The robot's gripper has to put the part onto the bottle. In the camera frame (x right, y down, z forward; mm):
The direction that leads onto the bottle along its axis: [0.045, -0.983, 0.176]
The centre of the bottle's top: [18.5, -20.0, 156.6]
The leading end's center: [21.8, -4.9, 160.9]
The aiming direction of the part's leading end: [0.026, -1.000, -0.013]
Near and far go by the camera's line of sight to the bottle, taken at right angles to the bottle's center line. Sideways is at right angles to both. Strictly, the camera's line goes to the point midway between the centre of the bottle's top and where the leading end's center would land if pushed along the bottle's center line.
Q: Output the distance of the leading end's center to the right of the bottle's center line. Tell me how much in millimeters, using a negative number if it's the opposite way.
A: 3.1
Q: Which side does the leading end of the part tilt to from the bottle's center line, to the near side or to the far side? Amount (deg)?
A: 11° to the near side
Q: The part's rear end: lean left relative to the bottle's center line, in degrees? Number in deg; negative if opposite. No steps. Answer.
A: 0
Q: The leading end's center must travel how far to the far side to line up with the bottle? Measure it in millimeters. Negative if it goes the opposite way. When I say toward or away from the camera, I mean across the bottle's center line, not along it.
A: -7.3
